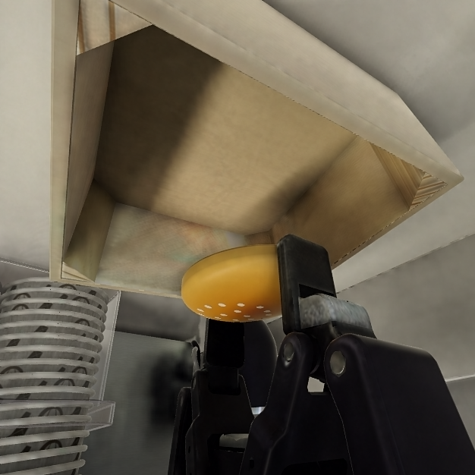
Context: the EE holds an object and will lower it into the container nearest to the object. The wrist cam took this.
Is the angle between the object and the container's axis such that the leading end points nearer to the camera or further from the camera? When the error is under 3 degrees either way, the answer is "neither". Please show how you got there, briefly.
Leading end at (251, 277)
10 mm back along its center line: (253, 296)
If it were straight, that would be at (253, 295)
The difference has a component of 0.7 px further from the camera
At about 0.87 px/mm, that's 0.7 / 0.87 = 0.8 mm
Its back end leans asin(0.8 / 10) = 5° that way, so its leading end points nearer to the camera
=> nearer
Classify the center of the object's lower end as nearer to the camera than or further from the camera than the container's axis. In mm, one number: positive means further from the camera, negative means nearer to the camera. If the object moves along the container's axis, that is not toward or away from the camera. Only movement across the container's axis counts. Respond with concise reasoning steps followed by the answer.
Leading end at (251, 277), container at (229, 237)
Gap along the axis ≈ 6.0 mm
Pushed straight in, it lands at (250, 267)
Its miss has a component of 31.3 px further from the camera
Scale that way ≈ 1.15 px/mm
Offset = 31.3 / 1.15 = 27.2 mm
=> 27.2
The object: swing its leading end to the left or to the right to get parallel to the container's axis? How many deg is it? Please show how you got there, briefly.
Leading end at (251, 277)
10 mm back along its center line: (253, 296)
If it were straight, that would be at (253, 295)
The difference has a component of 0.2 px to the right
At about 2.07 px/mm, that's 0.2 / 2.07 = 0.1 mm
Its back end leans asin(0.1 / 10) = 1° that way, so its leading end points to the left
=> 1 degree right
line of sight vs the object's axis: 66 degrees
